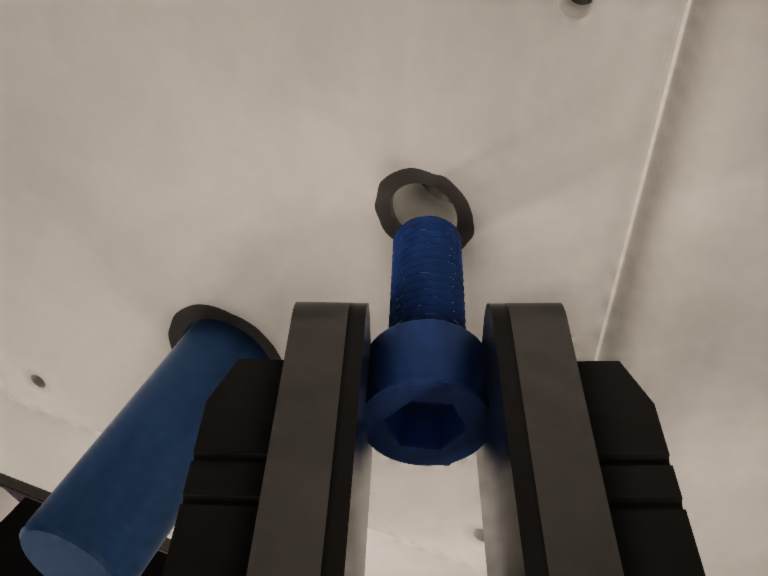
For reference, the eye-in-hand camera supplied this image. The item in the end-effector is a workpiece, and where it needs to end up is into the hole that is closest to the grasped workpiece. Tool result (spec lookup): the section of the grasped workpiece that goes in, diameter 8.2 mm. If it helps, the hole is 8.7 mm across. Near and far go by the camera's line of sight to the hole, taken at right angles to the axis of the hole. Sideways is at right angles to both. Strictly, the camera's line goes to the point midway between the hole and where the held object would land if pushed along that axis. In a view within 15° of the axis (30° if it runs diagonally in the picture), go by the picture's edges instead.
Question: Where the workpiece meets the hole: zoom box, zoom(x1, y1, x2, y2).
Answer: zoom(280, 50, 620, 390)
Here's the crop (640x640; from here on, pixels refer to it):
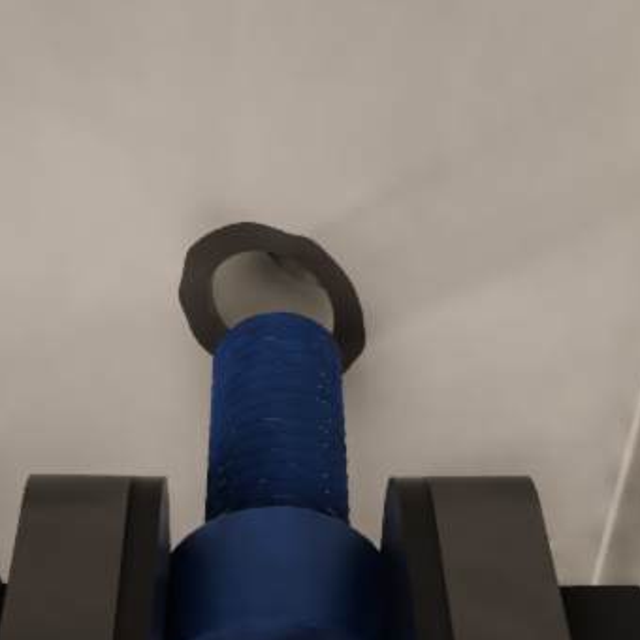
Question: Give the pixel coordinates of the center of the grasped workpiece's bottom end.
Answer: (276, 358)
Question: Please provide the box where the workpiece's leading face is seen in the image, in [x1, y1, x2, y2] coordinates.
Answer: [213, 307, 340, 407]
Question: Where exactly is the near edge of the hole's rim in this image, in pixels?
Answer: (298, 262)
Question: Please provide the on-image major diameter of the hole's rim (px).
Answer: 134
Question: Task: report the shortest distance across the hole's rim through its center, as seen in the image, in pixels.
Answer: 105
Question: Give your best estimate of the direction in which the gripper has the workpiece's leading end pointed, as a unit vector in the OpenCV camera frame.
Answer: [0.04, -0.65, 0.76]
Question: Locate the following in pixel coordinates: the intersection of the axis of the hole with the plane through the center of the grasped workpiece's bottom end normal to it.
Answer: (247, 345)
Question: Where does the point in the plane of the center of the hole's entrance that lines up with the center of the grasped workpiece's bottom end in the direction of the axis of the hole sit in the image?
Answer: (298, 322)
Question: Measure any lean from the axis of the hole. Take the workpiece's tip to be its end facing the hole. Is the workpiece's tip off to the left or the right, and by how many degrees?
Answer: The left, 18°
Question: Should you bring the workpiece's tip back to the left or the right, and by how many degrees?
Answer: The right, 18°
